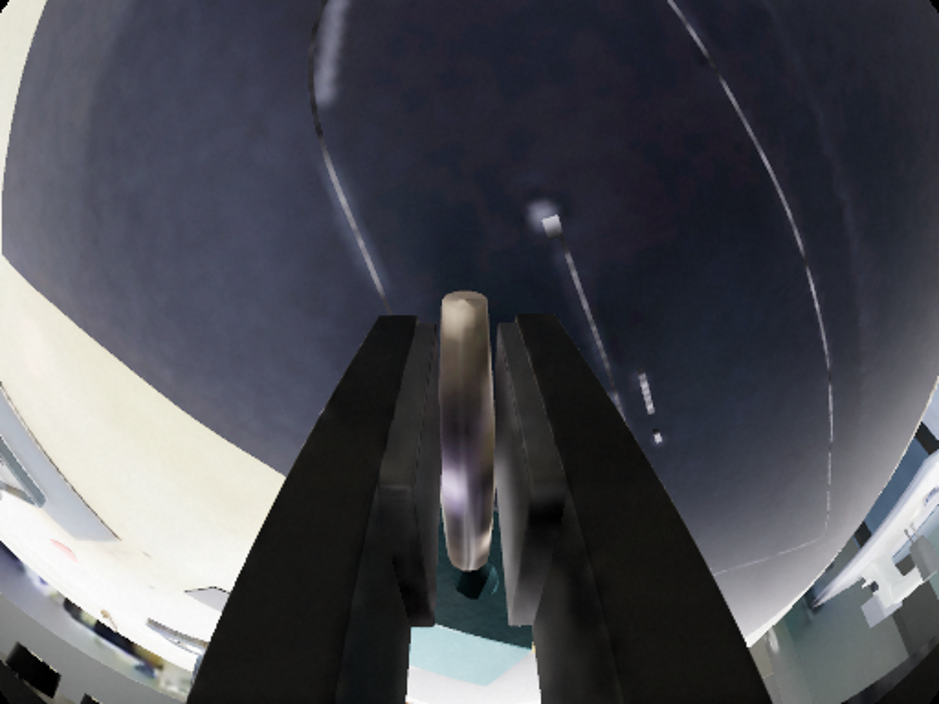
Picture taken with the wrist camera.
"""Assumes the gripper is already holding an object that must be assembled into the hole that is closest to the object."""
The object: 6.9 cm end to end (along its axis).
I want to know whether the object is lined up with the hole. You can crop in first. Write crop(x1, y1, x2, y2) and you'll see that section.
crop(380, 450, 570, 640)
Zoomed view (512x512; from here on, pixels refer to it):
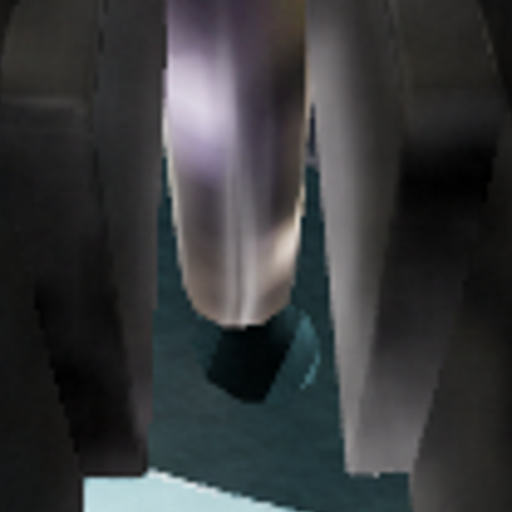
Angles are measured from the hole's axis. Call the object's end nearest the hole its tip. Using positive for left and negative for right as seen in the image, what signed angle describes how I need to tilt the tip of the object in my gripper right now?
9°
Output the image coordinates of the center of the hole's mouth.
[257, 346]
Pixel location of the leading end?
[239, 279]
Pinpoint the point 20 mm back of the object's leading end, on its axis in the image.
[237, 162]
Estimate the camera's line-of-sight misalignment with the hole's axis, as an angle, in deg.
26
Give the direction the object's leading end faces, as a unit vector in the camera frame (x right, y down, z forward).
[0.01, 0.85, 0.53]
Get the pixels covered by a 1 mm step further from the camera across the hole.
8.4
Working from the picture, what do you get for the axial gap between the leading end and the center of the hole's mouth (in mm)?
11.3
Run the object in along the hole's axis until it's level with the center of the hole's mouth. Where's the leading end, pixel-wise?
[222, 328]
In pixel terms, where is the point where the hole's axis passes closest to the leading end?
[277, 299]
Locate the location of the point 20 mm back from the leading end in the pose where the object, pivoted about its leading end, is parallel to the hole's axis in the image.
[276, 167]
